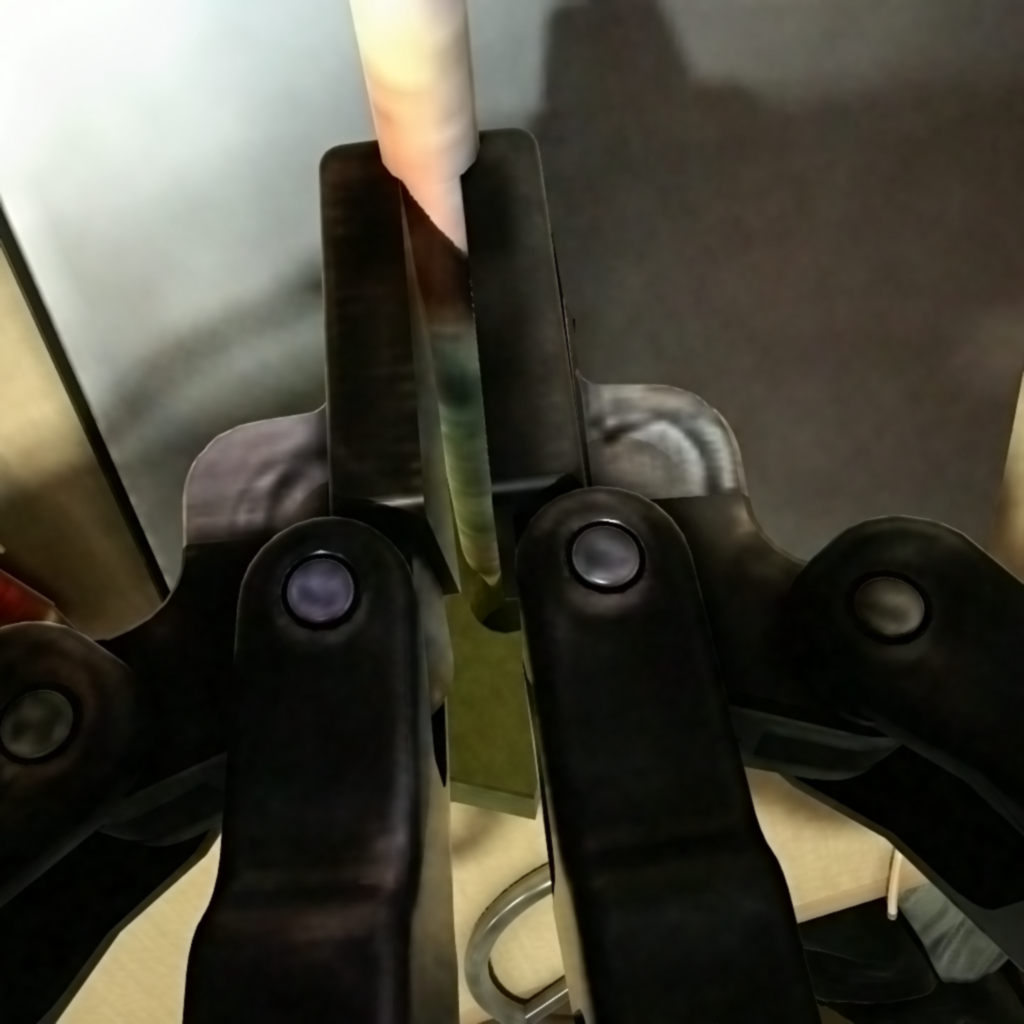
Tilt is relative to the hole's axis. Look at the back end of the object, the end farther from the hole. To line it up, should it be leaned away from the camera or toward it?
Toward it
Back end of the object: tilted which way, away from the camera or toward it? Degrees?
Away from the camera, 3°
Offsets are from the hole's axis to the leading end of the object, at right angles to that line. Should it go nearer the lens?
Yes
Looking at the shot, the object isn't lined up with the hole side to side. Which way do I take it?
Right
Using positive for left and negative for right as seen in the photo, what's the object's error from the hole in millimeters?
+2.2 mm
